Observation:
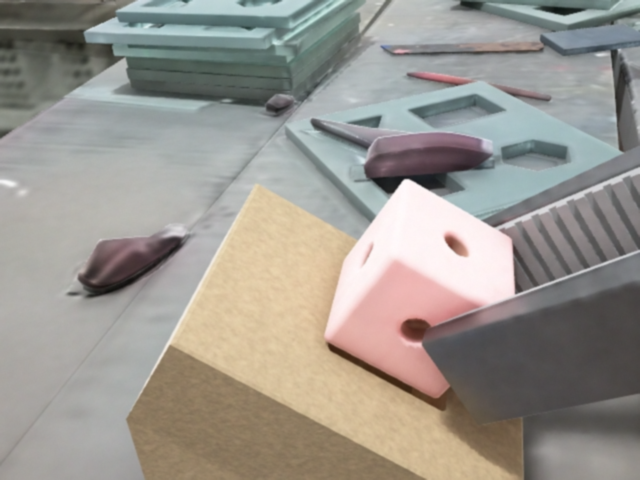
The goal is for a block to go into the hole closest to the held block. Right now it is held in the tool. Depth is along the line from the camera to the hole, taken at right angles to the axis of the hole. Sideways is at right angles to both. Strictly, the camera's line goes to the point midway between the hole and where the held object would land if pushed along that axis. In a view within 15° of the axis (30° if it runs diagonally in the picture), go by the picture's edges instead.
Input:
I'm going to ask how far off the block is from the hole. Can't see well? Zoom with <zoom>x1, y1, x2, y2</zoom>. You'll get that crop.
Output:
<zoom>250, 150, 580, 480</zoom>
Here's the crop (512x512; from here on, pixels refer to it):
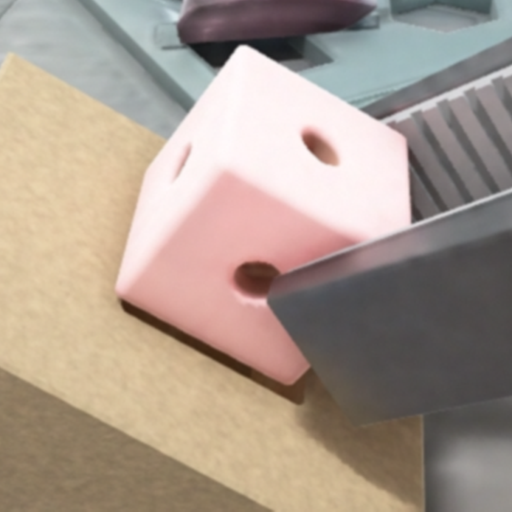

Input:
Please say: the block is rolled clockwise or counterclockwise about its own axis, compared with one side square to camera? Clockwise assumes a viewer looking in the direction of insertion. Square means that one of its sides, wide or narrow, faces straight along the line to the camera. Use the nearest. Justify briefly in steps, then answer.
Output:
Across its leading end, its midline runs from [128, 230] to [294, 319]
Square to the camera, that would run from [139, 211] to [287, 340]
So it's rolled about 20° counterclockwise
So: Counterclockwise

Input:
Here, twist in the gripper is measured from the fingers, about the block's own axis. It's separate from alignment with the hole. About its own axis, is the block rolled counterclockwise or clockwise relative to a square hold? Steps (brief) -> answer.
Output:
Across its leading end, its midline runs from [128, 230] to [294, 319]
Square in the fingers, that would run from [131, 222] to [293, 328]
So it's rolled about 8° counterclockwise
So: Counterclockwise

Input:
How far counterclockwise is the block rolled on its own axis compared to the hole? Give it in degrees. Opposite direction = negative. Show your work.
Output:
Across its leading end, its midline runs from [128, 230] to [294, 319]
Matched to the hole, that would run from [128, 228] to [294, 320]
So it's rolled about 1° counterclockwise
So: 1

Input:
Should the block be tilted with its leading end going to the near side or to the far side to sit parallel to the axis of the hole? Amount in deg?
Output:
1° to the far side
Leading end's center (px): [212, 275]
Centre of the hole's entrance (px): [225, 286]
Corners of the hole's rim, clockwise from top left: [156, 178], [315, 268], [303, 408], [119, 308]
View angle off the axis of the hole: 52°
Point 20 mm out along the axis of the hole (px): [298, 203]
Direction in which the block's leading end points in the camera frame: [-0.46, 0.67, 0.58]
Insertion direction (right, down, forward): [-0.46, 0.66, 0.59]

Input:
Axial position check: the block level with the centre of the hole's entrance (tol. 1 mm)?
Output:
Yes
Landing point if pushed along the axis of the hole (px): [211, 276]
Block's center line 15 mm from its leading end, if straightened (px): [265, 213]
